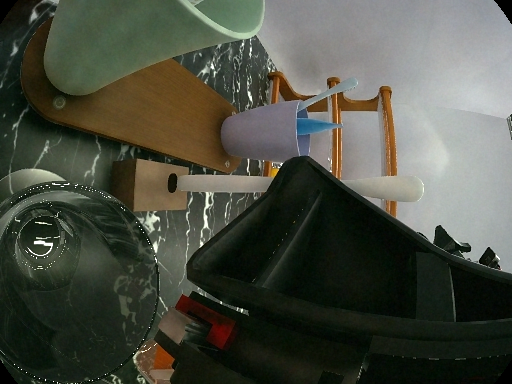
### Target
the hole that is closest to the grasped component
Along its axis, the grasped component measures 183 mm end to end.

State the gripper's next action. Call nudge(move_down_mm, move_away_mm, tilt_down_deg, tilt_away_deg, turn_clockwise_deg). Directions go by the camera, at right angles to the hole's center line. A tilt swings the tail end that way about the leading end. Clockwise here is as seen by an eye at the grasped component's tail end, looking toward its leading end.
nudge(0.2, -6.7, 1, 12, 0)
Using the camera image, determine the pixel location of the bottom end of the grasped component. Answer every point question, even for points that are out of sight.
(178, 183)
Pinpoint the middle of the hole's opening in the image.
(172, 183)
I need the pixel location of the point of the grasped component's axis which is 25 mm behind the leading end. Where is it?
(193, 183)
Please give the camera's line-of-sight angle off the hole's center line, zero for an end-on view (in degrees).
42
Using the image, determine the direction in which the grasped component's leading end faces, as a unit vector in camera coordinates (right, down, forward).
[-0.80, -0.04, 0.60]
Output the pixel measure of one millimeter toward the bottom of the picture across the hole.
1.1
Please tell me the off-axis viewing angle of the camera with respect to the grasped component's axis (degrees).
32
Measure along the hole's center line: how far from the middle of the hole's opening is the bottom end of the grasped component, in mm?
0.3 mm
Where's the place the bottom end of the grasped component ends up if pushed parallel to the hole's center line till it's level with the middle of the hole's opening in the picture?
(177, 182)
